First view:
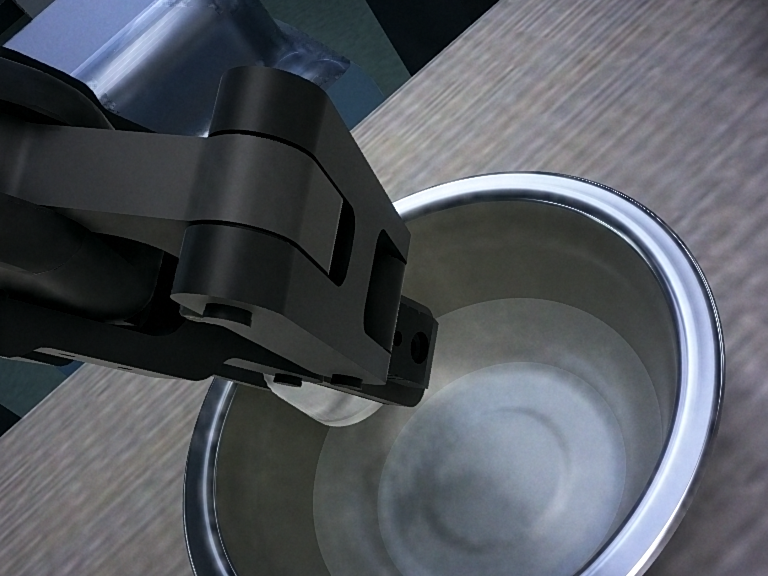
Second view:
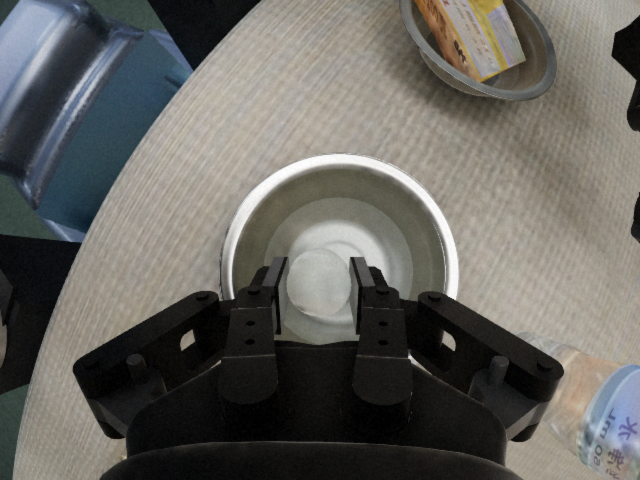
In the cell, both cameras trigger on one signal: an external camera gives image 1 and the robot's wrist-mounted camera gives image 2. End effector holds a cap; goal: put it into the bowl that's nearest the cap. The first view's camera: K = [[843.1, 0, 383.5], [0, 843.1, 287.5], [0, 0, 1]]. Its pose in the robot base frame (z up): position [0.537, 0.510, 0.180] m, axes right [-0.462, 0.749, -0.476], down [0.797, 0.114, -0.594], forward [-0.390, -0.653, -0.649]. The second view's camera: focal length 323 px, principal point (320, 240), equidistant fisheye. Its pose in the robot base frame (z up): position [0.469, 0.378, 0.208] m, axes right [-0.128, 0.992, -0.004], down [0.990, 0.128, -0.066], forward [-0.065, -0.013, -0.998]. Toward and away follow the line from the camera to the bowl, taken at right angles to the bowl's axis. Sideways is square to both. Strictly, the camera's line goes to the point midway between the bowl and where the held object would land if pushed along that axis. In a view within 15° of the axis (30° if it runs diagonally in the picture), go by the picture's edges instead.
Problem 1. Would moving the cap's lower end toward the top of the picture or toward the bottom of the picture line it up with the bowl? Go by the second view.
Up

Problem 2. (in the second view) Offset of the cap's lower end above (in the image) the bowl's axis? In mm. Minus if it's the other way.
-1

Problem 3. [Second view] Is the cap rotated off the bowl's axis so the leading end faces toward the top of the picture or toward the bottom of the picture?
Up

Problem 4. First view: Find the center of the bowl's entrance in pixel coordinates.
(416, 386)

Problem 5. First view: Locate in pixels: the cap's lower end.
(351, 363)

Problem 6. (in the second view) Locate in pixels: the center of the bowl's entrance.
(342, 275)

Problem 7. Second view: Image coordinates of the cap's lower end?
(319, 278)

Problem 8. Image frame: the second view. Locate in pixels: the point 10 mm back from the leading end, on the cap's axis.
(318, 283)

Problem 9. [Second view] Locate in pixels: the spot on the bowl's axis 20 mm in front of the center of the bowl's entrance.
(344, 277)

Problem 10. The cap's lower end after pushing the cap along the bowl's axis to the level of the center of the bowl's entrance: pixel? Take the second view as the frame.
(319, 277)

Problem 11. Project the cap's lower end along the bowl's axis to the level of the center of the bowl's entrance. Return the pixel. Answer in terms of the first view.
(373, 386)

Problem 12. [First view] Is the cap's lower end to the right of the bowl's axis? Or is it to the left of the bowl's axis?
Left

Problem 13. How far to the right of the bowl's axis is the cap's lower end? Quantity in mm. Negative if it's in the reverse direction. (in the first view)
-7
